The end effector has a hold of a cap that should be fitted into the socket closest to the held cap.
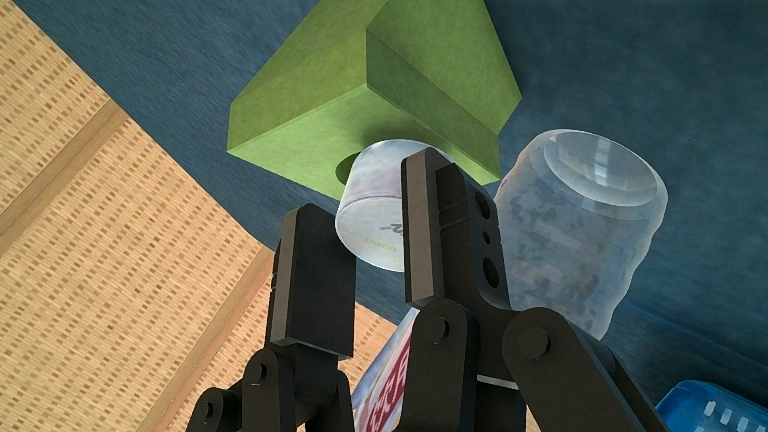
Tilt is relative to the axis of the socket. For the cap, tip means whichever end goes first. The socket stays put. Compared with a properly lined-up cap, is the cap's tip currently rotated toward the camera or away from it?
The tip is rotated 18° away from the camera.

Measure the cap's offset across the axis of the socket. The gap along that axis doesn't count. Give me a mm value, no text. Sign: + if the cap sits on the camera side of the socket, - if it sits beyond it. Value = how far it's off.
14

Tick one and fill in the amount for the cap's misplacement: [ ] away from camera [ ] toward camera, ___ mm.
Toward camera, 14 mm

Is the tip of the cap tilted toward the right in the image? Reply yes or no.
yes

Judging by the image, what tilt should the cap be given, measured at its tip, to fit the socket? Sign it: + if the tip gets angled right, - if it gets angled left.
-12°

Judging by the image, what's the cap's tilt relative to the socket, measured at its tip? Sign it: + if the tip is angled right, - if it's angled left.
12°

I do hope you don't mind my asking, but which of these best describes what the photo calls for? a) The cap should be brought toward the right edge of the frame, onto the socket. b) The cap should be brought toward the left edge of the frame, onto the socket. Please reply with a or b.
b

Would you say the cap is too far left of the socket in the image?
No

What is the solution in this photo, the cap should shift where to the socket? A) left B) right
A
